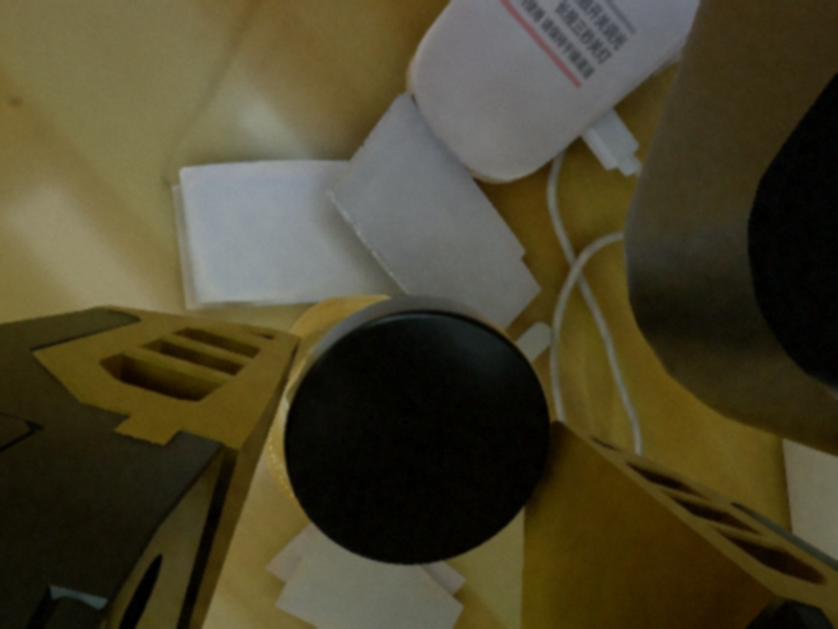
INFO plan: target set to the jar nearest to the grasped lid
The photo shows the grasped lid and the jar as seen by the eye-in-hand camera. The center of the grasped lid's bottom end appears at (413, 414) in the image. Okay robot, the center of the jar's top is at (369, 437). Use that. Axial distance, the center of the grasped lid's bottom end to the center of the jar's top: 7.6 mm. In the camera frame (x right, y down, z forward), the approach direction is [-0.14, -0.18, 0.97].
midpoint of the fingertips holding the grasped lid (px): (423, 398)
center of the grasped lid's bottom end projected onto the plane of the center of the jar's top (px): (408, 402)
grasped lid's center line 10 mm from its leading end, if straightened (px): (420, 434)
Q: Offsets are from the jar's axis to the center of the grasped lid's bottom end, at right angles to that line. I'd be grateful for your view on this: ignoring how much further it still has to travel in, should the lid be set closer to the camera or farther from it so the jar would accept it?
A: farther
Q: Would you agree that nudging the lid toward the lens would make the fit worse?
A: Yes
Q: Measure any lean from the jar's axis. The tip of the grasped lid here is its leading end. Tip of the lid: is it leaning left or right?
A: Right.
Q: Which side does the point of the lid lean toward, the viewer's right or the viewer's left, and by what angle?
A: The viewer's right, 2°
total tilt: 3°
